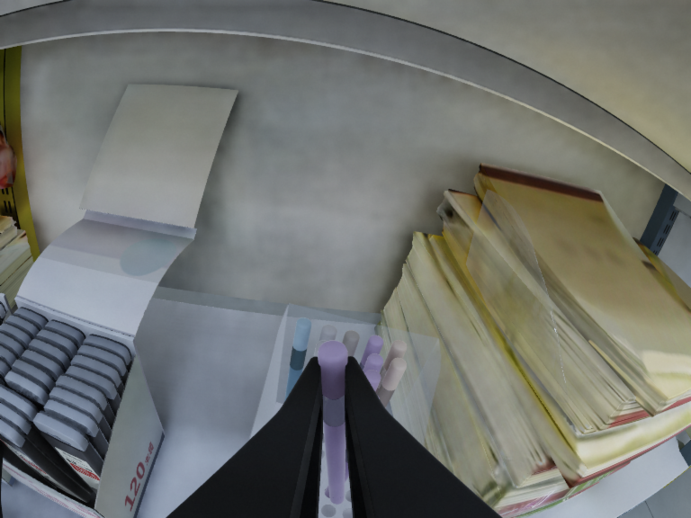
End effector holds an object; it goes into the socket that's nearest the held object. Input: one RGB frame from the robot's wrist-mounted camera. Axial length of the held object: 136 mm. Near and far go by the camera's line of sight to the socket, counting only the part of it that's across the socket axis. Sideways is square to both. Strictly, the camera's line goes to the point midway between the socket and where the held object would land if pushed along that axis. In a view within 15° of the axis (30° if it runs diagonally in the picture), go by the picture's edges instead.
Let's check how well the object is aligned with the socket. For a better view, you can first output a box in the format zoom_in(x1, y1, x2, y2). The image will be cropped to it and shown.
zoom_in(290, 418, 390, 518)
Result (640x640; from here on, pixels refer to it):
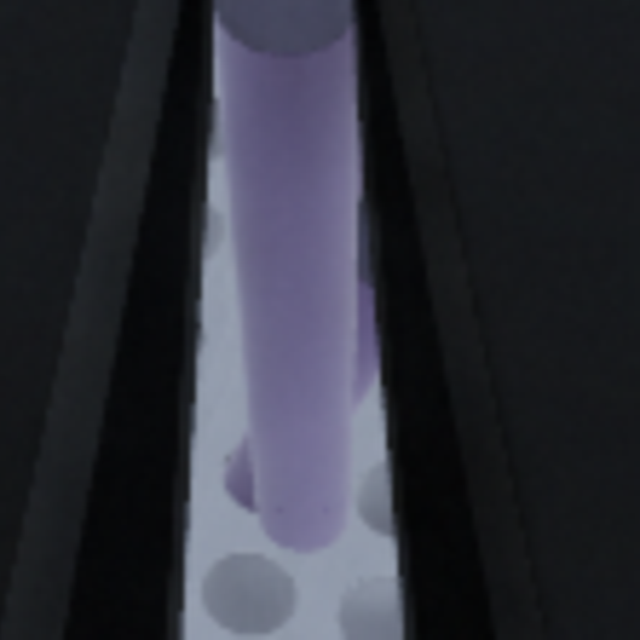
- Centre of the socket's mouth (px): (249, 593)
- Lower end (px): (304, 515)
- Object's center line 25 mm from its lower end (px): (301, 428)
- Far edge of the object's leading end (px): (325, 479)
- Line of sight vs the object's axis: 18 degrees
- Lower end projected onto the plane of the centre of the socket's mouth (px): (269, 569)
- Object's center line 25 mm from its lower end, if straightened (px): (360, 425)
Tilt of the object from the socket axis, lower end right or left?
Right
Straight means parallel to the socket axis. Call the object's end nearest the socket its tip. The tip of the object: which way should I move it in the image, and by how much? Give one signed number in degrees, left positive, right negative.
10°
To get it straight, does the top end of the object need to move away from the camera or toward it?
Away
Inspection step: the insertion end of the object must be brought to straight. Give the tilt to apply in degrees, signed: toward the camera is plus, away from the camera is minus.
6°
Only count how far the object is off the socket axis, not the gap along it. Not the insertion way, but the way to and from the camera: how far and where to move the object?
3.4 mm closer to the camera
